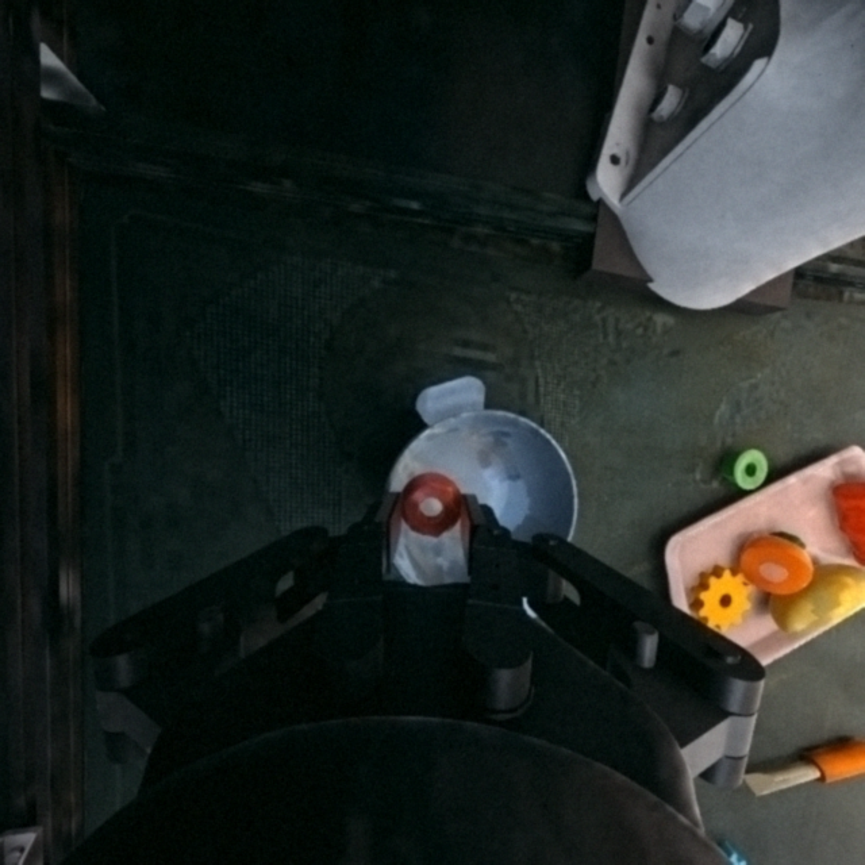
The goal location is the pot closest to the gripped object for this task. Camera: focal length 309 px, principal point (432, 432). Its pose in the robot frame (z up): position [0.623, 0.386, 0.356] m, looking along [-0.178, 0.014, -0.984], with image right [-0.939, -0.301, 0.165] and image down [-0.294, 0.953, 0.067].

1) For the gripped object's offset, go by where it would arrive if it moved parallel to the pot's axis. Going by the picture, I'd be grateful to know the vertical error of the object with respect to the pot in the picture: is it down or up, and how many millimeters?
Up, 8.7 mm
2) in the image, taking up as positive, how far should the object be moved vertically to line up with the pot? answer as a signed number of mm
-8.7 mm
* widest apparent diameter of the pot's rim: 197 px
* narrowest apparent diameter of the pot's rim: 183 px
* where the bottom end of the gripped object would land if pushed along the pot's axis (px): (428, 499)
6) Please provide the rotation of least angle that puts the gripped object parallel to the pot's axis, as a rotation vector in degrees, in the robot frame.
[1, -10, 0]
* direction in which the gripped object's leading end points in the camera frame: [0.01, -0.03, 1.00]
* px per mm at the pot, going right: 1.7
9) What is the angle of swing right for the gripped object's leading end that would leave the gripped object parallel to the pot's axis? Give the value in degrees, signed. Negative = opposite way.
-10
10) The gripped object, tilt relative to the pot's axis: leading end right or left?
right
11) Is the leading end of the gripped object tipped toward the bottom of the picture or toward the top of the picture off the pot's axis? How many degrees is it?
down, 2 degrees
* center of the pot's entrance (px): (485, 511)
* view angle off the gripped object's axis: 15 degrees
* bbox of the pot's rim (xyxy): [386, 413, 574, 606]
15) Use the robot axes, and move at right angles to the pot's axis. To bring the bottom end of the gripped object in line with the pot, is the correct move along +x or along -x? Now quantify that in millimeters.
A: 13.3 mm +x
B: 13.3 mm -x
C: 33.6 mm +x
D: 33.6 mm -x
D
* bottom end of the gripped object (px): (431, 503)
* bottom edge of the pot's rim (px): (484, 606)
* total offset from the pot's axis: 33.6 mm
